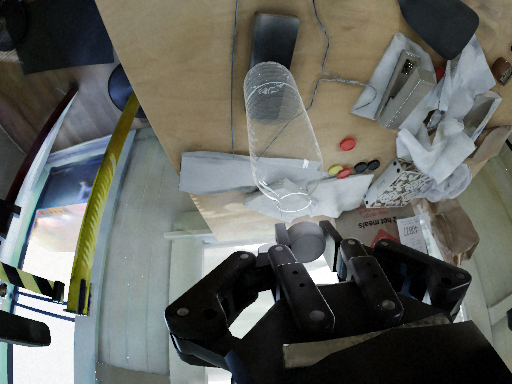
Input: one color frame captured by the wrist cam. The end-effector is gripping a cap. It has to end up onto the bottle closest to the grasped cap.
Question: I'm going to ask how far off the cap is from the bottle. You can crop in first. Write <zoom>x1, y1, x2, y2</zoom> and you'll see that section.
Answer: <zoom>230, 170, 360, 300</zoom>
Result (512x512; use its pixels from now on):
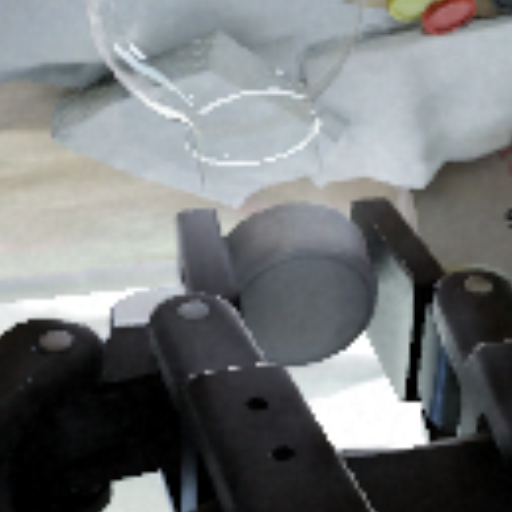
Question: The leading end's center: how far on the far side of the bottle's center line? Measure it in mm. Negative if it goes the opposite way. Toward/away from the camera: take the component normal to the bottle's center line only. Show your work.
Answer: Leading end at [288, 268], bottle at [254, 134]
Gap along the axis ≈ 31.7 mm
Pushed straight on, it lands at [259, 115]
Its miss has a component of 18.2 px toward the camera
Scale that way ≈ 2.56 px/mm
Offset = 18.2 / 2.56 = 7.1 mm
So: -7.1
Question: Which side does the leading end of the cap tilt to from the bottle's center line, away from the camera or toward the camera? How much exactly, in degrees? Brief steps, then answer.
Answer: If it were straight, the cap would be seen about 69° from end-on
It's seen about 39° from end-on
Its rear end leans 69 - 39 = 30° toward the camera, so its leading end points away from the camera
So: away, 30°
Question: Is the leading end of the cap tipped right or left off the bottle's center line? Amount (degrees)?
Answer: left, 3°
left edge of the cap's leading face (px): [210, 286]
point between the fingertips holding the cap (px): [281, 250]
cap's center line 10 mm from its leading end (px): [299, 304]
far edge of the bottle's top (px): [260, 166]
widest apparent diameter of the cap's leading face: 161 px
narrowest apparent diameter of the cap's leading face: 124 px
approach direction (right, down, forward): [-0.08, -0.83, 0.55]
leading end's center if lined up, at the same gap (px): [281, 284]
